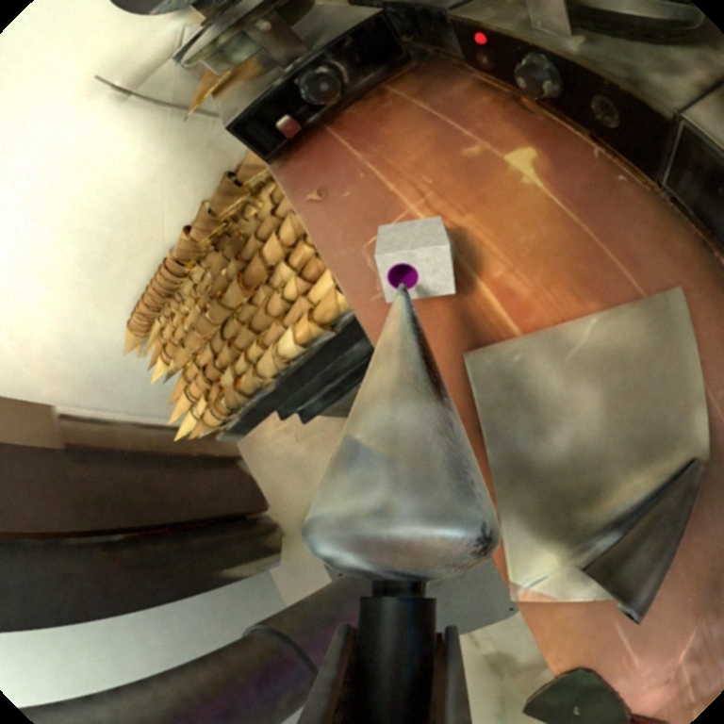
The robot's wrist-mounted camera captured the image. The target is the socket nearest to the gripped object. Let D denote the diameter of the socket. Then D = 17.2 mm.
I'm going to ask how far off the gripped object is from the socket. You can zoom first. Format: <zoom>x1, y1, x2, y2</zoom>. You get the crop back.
<zoom>350, 240, 460, 350</zoom>
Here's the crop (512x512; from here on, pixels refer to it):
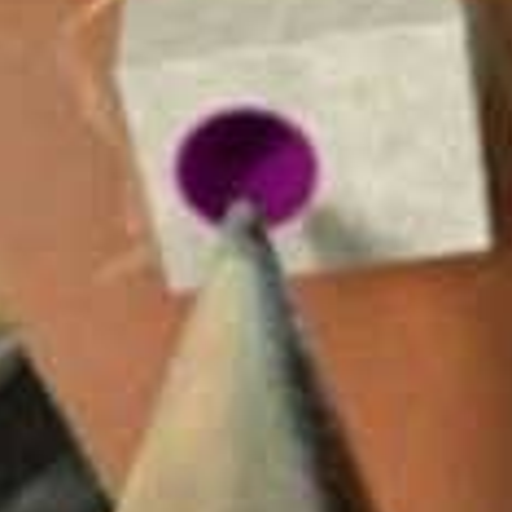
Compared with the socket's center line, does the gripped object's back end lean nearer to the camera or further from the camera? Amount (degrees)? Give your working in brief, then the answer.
Leading end at (244, 204)
30 mm back along its center line: (248, 363)
If it were straight, that would be at (245, 343)
The difference has a component of 19.9 px further from the camera
At about 7.31 px/mm, that's 19.9 / 7.31 = 2.7 mm
Its back end leans asin(2.7 / 30) = 5° that way, so its leading end points nearer to the camera
Final answer: further, 5°
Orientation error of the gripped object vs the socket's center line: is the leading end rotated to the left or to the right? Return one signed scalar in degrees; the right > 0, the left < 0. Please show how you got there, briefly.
Leading end at (244, 204)
30 mm back along its center line: (248, 363)
If it were straight, that would be at (245, 343)
The difference has a component of 2.1 px to the right
At about 8.97 px/mm, that's 2.1 / 8.97 = 0.2 mm
Its back end leans asin(0.2 / 30) = 0° that way
Final answer: 0
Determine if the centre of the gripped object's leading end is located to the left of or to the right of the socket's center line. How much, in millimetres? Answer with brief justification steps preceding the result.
Leading end at (244, 204), socket at (246, 171)
Gap along the axis ≈ 13.2 mm
Pushed straight in, it lands at (243, 154)
Its miss has a component of 2.5 px to the left
Scale that way ≈ 7.48 px/mm
Offset = 2.5 / 7.48 = 0.3 mm
Final answer: left, 0.3 mm
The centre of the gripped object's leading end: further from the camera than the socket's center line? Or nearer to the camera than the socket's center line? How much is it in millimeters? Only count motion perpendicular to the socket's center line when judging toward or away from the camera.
nearer, 2.6 mm
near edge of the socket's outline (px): (245, 113)
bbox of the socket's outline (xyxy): [181, 113, 310, 226]
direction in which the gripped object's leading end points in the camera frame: [0.07, -0.76, 0.65]
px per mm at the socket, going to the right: 7.5
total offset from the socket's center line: 2.6 mm
